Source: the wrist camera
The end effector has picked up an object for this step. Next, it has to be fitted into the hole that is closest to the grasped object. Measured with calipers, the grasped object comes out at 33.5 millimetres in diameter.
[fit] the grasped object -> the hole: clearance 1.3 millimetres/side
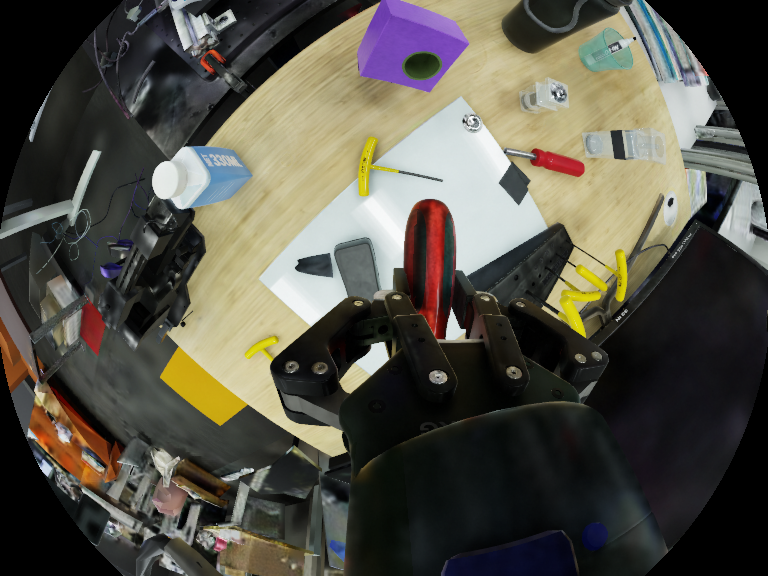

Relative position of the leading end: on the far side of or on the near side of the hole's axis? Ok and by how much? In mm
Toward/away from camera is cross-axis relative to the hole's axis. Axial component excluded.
21.5 mm to the near side
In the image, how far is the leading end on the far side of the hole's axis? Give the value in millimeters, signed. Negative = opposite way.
-21.5
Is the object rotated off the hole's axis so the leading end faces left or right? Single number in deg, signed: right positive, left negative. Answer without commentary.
9
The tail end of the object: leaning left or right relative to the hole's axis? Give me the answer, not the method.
Left
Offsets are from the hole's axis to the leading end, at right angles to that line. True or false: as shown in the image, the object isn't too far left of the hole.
False
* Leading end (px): [430, 201]
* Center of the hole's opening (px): [422, 66]
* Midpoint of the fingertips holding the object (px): [426, 282]
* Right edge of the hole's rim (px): [439, 62]
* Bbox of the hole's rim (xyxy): [404, 53, 439, 78]
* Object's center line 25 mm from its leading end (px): [430, 237]
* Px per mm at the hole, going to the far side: 0.7
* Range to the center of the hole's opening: 30.3 cm
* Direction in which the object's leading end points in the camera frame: [0.05, -0.99, 0.09]
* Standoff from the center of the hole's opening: 165.8 mm
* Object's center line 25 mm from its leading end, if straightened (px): [436, 237]
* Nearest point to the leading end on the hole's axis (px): [462, 207]
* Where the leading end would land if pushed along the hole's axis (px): [396, 56]
